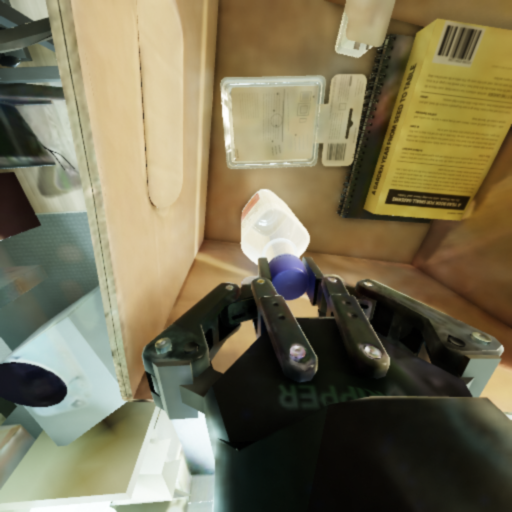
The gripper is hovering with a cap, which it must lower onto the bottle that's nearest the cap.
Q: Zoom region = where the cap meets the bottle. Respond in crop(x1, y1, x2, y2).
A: crop(250, 210, 350, 310)
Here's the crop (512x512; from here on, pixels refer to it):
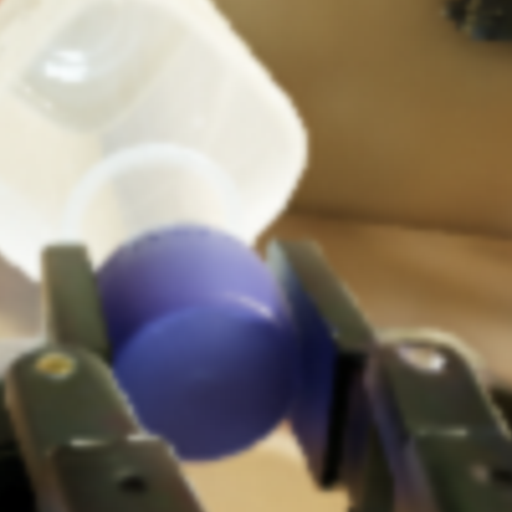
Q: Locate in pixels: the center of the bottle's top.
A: (169, 280)
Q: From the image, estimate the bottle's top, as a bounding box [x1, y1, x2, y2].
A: [101, 218, 238, 339]
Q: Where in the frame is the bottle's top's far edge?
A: (189, 336)
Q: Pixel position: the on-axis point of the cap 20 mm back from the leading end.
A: (199, 378)
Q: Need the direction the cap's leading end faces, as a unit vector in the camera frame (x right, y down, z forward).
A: [-0.03, -0.45, 0.89]
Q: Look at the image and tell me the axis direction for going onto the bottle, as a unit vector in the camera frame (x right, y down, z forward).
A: [-0.05, -0.44, 0.90]
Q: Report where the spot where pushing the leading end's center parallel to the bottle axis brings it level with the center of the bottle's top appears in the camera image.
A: (164, 265)
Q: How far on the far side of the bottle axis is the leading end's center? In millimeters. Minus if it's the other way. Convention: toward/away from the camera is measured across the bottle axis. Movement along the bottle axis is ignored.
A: -3.0
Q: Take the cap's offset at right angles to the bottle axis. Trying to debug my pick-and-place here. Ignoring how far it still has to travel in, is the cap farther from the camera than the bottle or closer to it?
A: Closer
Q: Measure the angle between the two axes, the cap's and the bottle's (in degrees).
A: 1.4°
